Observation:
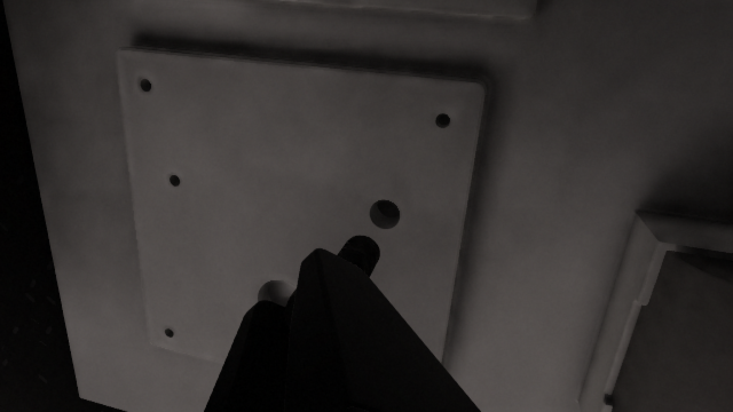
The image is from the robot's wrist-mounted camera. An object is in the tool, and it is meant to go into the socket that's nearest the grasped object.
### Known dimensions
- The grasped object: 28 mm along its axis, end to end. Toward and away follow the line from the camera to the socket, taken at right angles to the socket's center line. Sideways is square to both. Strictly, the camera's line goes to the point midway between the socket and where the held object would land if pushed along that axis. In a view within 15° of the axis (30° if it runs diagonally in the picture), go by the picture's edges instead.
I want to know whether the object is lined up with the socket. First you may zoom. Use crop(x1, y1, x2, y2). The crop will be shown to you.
crop(310, 150, 440, 280)
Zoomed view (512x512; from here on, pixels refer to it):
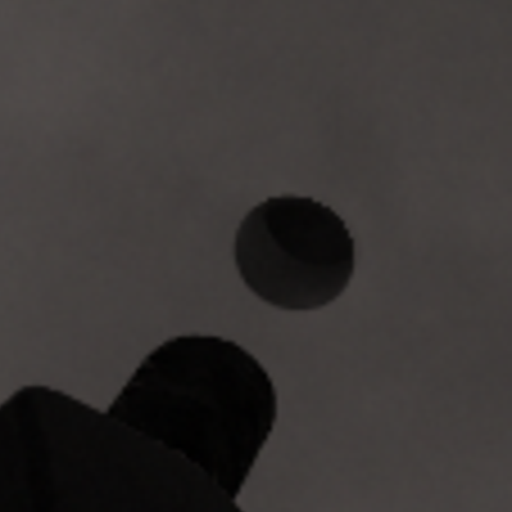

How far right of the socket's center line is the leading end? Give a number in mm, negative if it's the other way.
0.1

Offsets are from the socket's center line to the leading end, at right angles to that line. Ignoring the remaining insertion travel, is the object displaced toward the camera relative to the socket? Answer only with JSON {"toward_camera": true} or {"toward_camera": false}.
{"toward_camera": true}

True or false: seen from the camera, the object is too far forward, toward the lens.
True

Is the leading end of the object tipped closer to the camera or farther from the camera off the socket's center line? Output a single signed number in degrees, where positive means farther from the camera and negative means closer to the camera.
0
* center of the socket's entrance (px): [294, 253]
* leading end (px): [206, 397]
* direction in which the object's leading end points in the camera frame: [0.25, -0.33, 0.91]
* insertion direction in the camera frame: [0.25, -0.34, 0.91]
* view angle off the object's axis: 29°
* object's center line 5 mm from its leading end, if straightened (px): [182, 435]
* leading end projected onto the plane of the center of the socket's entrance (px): [324, 207]
